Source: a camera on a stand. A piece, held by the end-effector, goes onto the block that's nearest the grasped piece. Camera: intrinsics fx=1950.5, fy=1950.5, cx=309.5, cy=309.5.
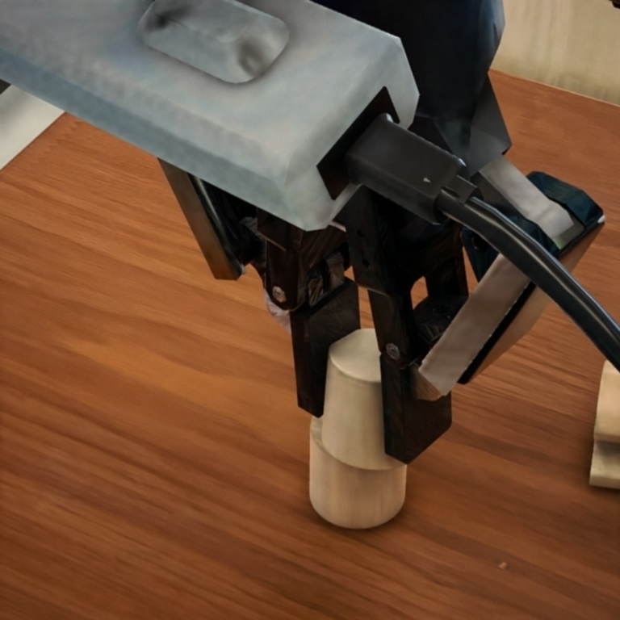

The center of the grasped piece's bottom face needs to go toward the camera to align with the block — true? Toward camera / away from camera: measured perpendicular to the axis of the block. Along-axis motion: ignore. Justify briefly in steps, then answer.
Bottom at [371, 442], block at [359, 424]
Gap along the axis ≈ 2.9 mm
Pushed straight on, it lands at [371, 449]
Its miss has a component of 24.2 px toward the camera
Scale that way ≈ 2.43 px/mm
Offset = 24.2 / 2.43 = 10.0 mm
Answer: no
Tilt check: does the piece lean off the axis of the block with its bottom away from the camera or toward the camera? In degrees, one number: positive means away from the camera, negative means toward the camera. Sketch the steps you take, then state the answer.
If it were straight, the piece would be seen about 45° from end-on
It's seen about 55° from end-on
Its upper end leans 55 - 45 = 10° away from the camera, so its bottom points toward the camera
Answer: -10
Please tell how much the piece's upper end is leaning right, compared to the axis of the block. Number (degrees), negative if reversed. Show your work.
Bottom at [371, 442]
30 mm back along its center line: [379, 353]
If it were straight, that would be at [373, 364]
The difference has a component of 6.2 px right
At about 3.6 px/mm, that's 6.2 / 3.6 = 1.7 mm
Its upper end leans asin(1.7 / 30) = 3° that way, so its bottom points left
Answer: 3
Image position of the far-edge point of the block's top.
[360, 390]
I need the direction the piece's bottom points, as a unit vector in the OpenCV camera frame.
[-0.06, 0.86, 0.51]
